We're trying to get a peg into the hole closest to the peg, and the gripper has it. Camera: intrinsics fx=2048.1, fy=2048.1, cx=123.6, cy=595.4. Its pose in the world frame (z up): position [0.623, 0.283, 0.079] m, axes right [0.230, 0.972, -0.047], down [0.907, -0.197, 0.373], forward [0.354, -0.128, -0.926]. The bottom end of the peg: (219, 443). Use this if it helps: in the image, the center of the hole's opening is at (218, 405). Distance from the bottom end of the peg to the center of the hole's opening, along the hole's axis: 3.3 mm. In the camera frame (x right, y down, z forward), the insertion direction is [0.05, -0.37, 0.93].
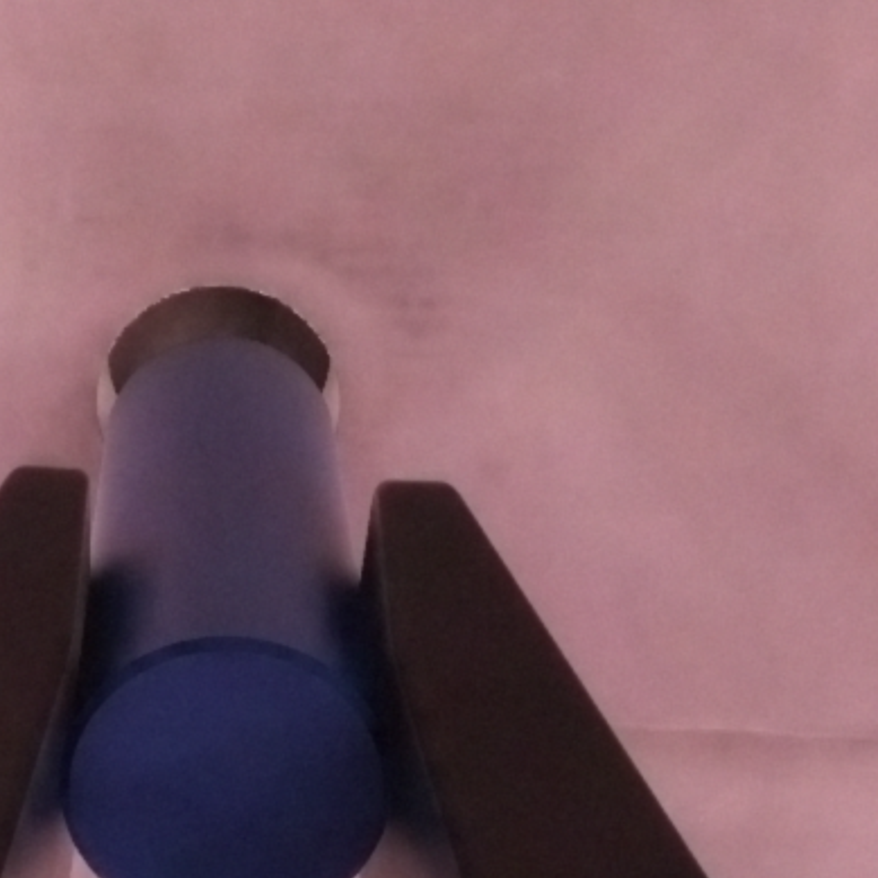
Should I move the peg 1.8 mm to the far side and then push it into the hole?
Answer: No. That move goes the wrong way. Move the peg 1.8 mm to the near side. Then slide it straight in.
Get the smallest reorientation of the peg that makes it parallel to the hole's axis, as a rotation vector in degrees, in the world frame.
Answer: [0, -2, 0]
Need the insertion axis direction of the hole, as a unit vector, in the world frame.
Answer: [0.00, 0.00, -1.00]
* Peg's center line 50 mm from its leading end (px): (225, 791)
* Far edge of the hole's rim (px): (216, 520)
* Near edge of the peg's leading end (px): (221, 333)
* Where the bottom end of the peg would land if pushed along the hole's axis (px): (219, 429)
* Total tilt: 2°
